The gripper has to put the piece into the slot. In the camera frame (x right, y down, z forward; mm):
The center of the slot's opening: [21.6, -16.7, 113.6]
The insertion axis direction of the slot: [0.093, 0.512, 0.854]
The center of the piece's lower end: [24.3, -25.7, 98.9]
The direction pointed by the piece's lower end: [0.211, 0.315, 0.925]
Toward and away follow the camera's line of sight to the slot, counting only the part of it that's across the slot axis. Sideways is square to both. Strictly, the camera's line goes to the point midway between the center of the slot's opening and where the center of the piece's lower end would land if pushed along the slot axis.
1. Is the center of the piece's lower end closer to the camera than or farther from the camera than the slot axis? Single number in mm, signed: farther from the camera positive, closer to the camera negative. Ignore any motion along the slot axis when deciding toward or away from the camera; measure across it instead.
1.0
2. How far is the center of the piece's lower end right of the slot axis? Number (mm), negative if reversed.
4.1
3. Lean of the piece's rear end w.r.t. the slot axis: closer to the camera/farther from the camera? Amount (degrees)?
Closer, 13°
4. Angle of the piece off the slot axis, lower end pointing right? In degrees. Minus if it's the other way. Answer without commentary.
4
